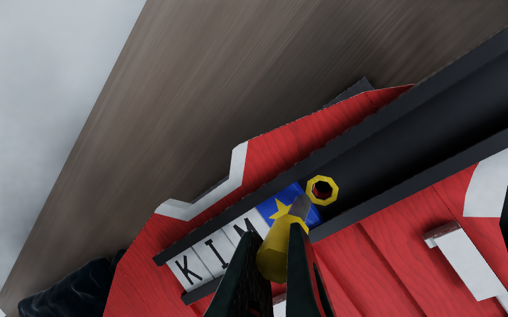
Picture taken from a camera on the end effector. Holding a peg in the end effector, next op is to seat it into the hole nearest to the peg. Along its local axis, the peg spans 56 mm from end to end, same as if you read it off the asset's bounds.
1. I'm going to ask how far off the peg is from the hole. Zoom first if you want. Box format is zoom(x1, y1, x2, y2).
zoom(270, 150, 370, 250)
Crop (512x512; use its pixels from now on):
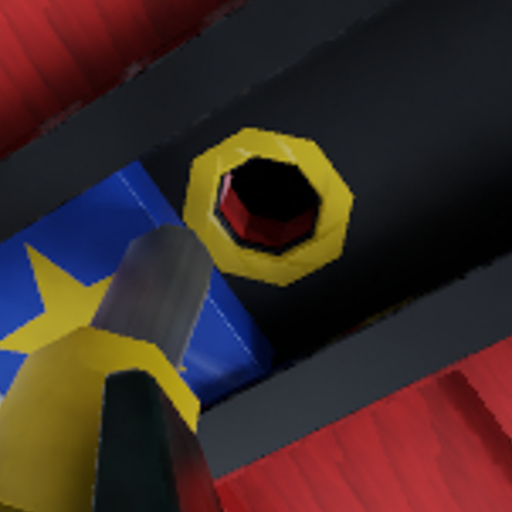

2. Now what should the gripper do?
Tilt the peg's tail end 6.3° toward the camera, pivoting on its leading end. Move the peg 7.2 mm right and 4.7 mm toward the camera. Then guide it straight in.

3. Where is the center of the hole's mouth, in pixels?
[266, 207]

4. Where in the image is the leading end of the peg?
[175, 253]

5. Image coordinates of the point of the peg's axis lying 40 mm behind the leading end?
[80, 471]

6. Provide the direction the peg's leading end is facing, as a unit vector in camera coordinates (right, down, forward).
[0.36, -0.34, 0.87]

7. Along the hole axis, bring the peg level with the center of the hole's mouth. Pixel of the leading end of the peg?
[192, 217]

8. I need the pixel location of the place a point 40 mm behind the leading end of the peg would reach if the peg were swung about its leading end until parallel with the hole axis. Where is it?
[91, 429]
